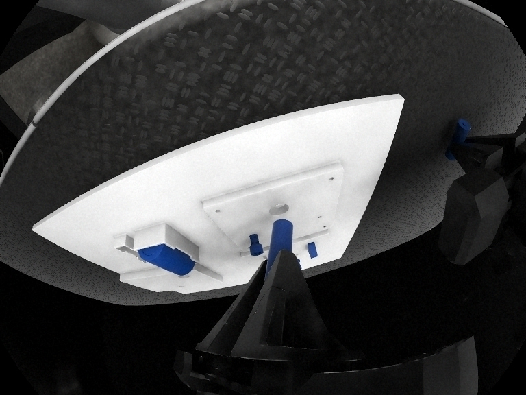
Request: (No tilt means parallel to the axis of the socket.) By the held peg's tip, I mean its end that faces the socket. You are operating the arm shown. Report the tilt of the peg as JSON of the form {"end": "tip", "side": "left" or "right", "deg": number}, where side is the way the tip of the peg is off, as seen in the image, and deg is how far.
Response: {"end": "tip", "side": "right", "deg": 16}

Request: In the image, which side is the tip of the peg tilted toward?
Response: Right

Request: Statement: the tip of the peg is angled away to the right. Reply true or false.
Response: true

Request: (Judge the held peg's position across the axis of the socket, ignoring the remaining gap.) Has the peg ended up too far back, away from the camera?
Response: No

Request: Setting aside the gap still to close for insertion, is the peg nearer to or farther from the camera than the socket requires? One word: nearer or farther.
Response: nearer

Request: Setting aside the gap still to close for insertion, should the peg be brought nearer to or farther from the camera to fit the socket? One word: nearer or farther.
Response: farther

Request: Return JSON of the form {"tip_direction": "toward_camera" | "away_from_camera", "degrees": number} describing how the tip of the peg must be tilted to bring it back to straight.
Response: {"tip_direction": "toward_camera", "degrees": 17}
